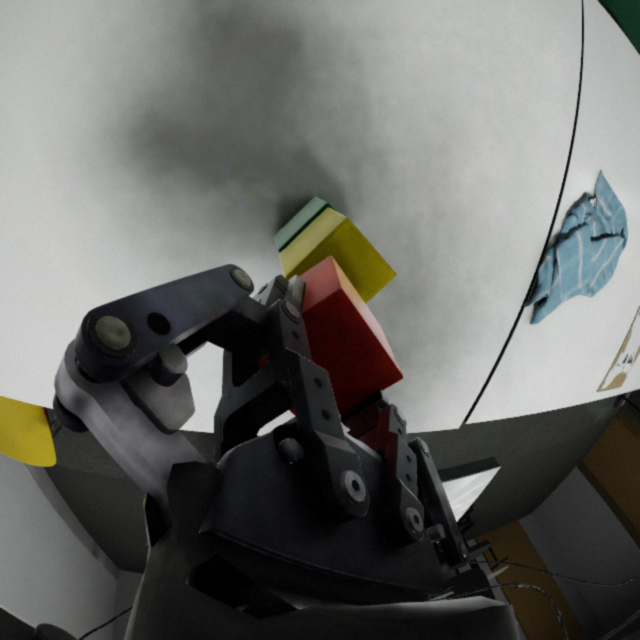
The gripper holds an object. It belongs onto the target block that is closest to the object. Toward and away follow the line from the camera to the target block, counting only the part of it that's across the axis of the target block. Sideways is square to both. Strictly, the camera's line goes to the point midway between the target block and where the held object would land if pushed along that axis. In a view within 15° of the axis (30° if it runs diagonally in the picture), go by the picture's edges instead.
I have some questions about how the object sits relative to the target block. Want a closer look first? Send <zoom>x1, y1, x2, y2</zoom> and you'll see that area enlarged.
<zoom>150, 80, 470, 400</zoom>
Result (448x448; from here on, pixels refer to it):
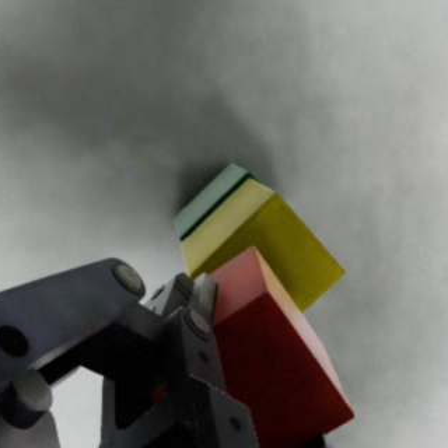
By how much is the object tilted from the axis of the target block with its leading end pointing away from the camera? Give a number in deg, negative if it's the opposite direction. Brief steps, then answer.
Leading end at (236, 331)
30 mm back along its center line: (239, 371)
If it were straight, that would be at (254, 373)
The difference has a component of 8.0 px nearer to the camera
At about 2.57 px/mm, that's 8.0 / 2.57 = 3.1 mm
Its tail end leans asin(3.1 / 30) = 6° that way, so its leading end points further from the camera
Final answer: 6
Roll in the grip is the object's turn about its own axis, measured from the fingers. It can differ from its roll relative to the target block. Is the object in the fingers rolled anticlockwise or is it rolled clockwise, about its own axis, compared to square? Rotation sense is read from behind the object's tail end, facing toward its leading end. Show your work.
Across its leading end, its midline runs from (185, 365) to (290, 296)
Square in the fingers, that would run from (190, 370) to (285, 290)
So it's rolled about 7° clockwise
Final answer: Clockwise
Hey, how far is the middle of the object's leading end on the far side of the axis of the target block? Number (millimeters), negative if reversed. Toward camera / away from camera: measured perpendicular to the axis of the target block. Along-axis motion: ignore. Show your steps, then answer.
Leading end at (236, 331), target block at (271, 274)
Gap along the axis ≈ 20.8 mm
Pushed straight on, it lands at (226, 310)
Its miss has a component of 7.7 px further from the camera
Scale that way ≈ 2.15 px/mm
Offset = 7.7 / 2.15 = 3.6 mm
Final answer: 3.6
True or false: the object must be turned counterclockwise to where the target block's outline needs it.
True
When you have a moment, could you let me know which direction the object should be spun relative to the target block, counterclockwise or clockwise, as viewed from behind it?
Counterclockwise
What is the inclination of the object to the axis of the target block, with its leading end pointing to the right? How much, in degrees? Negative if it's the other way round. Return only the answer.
7
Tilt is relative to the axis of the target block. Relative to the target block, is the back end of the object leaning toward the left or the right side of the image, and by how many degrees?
Toward the left side, 7 degrees
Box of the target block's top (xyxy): [187, 191, 347, 348]
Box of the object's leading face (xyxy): [145, 243, 322, 406]
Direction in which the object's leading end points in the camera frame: [-0.04, -0.44, 0.90]
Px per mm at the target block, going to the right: 2.4
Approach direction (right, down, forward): [-0.20, -0.46, 0.87]
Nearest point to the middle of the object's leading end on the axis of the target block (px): (285, 292)
